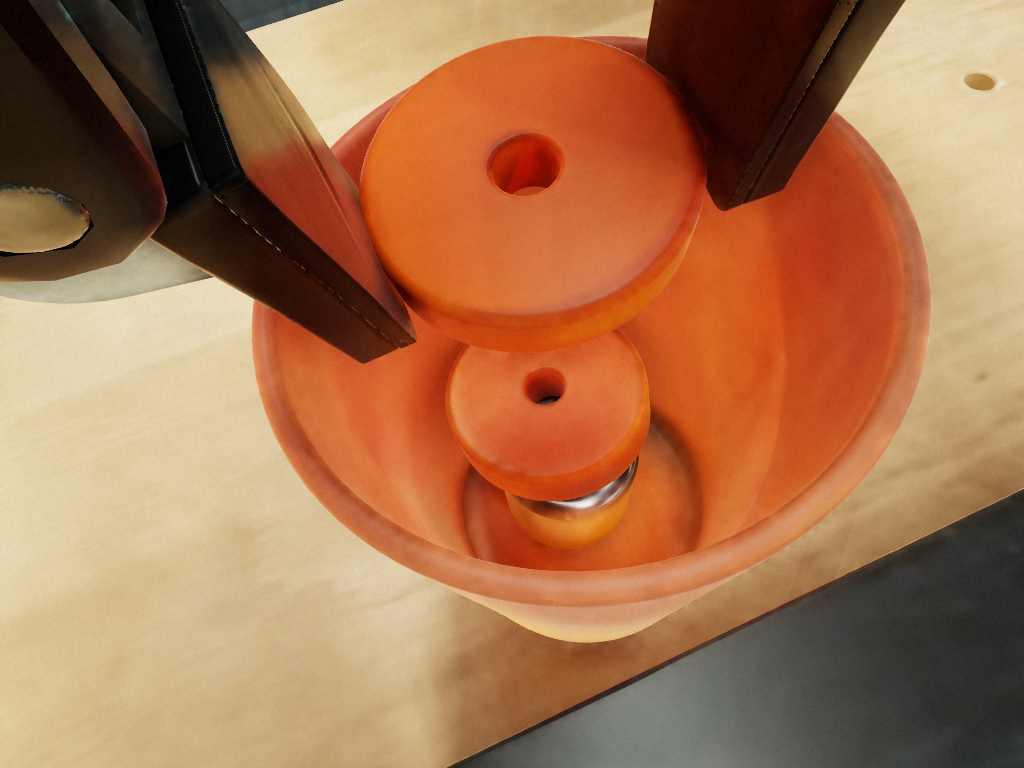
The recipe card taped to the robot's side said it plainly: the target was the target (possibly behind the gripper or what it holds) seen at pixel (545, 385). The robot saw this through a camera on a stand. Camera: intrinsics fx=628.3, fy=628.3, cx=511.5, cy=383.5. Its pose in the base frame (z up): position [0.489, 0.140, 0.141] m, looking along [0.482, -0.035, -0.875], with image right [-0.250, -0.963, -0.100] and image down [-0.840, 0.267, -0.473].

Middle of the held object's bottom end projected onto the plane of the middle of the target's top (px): (549, 386)
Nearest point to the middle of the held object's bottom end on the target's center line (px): (525, 213)
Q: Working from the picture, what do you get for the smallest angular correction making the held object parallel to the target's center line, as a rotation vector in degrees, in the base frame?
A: [6, 7, 0]
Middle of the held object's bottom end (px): (532, 214)
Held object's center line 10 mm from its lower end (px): (519, 158)
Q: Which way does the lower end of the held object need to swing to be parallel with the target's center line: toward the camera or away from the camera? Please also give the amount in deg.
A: 8° toward
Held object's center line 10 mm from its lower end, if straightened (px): (525, 148)
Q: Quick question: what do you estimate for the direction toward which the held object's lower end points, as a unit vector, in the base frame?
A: [0.12, -0.10, -0.99]
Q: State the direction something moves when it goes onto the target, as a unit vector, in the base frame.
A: [0.00, 0.00, -1.00]
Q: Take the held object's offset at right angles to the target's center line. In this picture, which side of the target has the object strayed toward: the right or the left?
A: It has strayed toward the right.
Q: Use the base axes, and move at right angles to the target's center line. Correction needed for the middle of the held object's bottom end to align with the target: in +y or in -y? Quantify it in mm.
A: 0.7 mm +y
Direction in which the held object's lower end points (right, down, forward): [0.17, 0.34, 0.92]
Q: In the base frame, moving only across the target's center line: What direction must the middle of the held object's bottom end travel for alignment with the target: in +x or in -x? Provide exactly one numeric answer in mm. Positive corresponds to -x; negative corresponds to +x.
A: -0.5
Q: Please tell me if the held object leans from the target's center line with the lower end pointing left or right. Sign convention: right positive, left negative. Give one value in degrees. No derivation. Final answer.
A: 5
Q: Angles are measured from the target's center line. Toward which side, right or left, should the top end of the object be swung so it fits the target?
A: right
